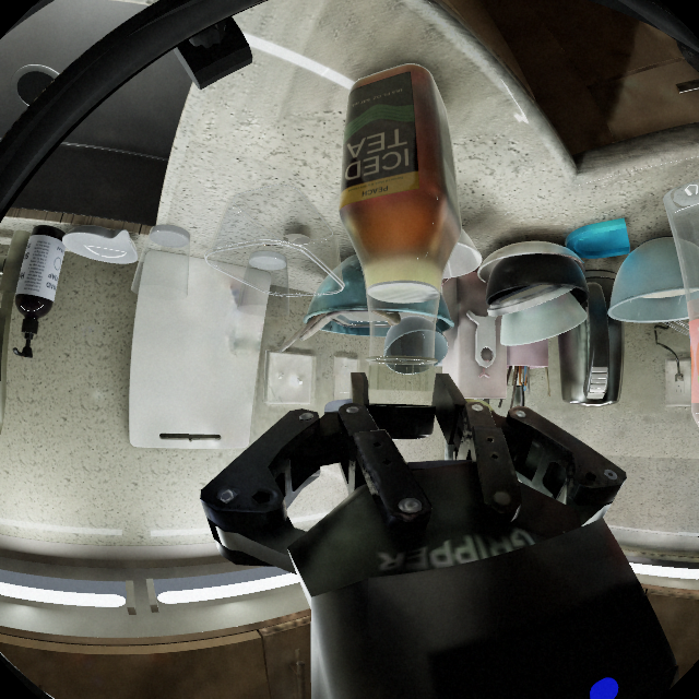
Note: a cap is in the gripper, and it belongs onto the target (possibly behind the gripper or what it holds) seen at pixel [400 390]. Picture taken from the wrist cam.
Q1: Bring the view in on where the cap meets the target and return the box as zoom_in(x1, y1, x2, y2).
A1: zoom_in(350, 350, 480, 480)
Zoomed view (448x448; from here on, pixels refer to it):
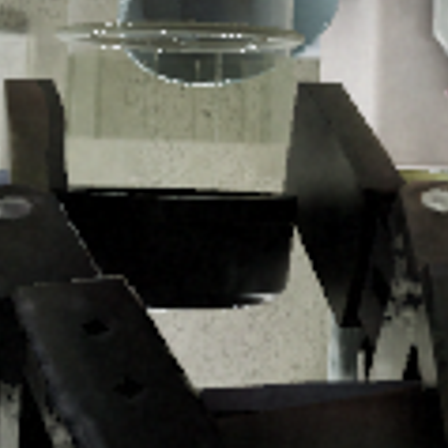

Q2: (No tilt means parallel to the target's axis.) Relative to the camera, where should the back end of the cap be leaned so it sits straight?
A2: Away from the camera

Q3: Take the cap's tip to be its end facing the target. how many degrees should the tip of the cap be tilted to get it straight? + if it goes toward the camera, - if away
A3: +2°
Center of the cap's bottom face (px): [170, 191]
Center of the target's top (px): [174, 140]
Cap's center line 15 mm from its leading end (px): [165, 288]
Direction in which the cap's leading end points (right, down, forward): [0.05, -0.99, 0.13]
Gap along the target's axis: 7.8 mm
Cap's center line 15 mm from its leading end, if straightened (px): [165, 287]
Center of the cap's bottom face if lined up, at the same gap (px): [172, 192]
